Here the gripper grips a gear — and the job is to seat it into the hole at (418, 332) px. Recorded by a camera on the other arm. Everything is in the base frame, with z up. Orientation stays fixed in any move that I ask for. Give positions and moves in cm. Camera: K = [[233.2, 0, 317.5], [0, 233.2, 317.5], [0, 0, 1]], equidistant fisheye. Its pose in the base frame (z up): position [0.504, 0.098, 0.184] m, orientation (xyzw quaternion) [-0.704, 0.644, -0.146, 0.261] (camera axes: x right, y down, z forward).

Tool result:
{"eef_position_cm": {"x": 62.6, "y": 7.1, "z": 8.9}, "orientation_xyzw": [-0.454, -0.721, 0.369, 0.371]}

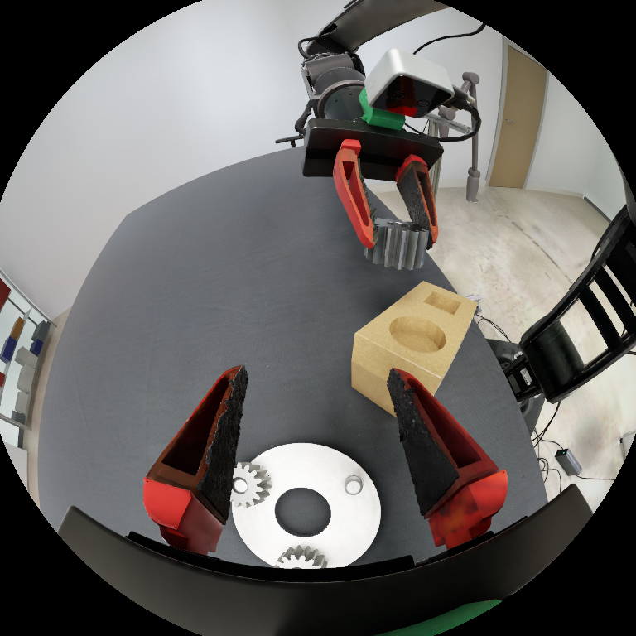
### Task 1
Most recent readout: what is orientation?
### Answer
[-0.454, -0.721, 0.369, 0.371]

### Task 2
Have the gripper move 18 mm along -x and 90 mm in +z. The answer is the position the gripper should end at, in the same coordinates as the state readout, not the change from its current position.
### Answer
{"x": 60.8, "y": 7.1, "z": 17.9}
